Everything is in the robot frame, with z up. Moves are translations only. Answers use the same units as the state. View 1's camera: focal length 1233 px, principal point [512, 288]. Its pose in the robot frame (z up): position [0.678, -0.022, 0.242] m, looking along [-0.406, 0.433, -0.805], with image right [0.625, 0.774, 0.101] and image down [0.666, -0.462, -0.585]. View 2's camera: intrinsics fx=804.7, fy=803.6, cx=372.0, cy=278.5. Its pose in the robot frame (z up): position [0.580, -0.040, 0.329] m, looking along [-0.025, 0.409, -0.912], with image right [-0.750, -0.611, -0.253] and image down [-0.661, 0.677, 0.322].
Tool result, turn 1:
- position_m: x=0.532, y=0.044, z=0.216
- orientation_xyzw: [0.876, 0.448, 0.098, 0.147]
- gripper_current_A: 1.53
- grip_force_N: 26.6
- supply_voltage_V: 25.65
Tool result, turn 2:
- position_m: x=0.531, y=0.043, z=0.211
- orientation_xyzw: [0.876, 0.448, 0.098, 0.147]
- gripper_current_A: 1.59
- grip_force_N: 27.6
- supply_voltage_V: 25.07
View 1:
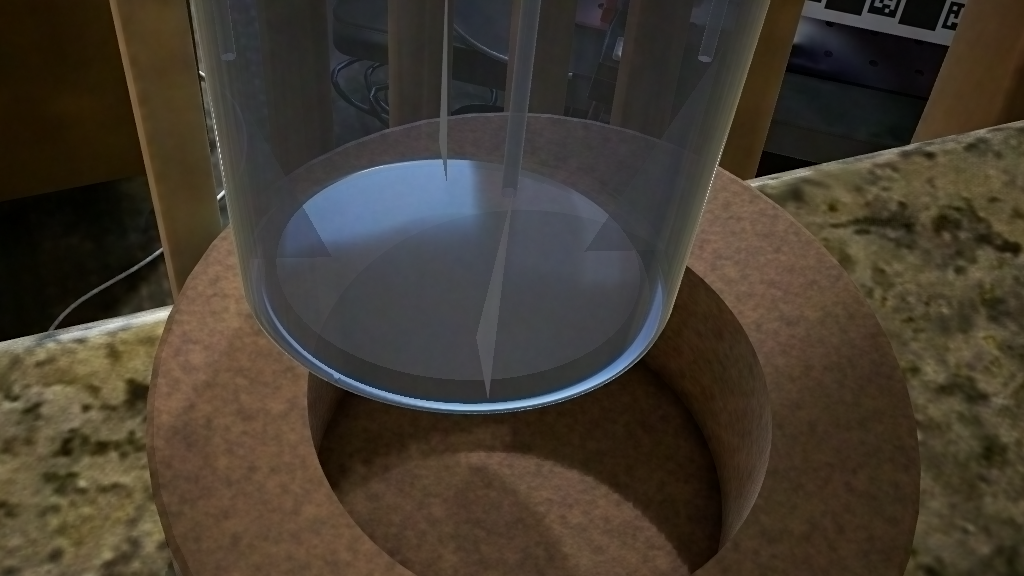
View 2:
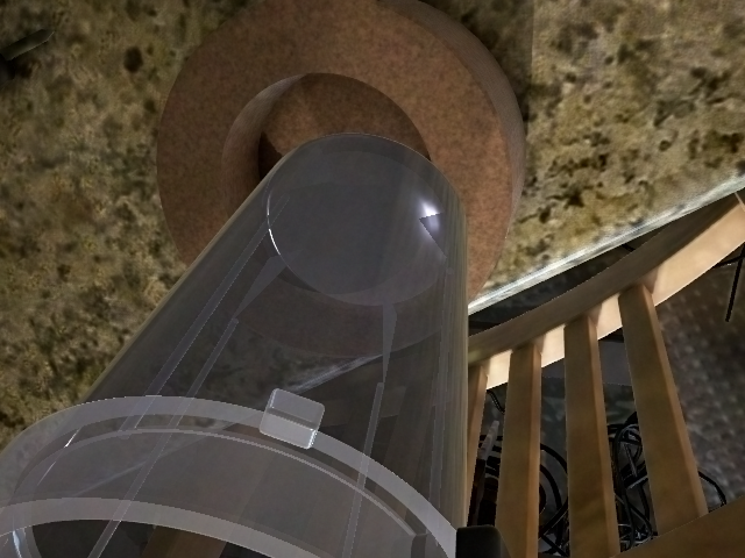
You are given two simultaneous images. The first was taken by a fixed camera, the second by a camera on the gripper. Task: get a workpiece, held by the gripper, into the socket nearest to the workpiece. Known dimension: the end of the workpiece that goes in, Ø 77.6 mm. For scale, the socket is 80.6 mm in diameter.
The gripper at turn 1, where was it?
x=0.532, y=0.044, z=0.216
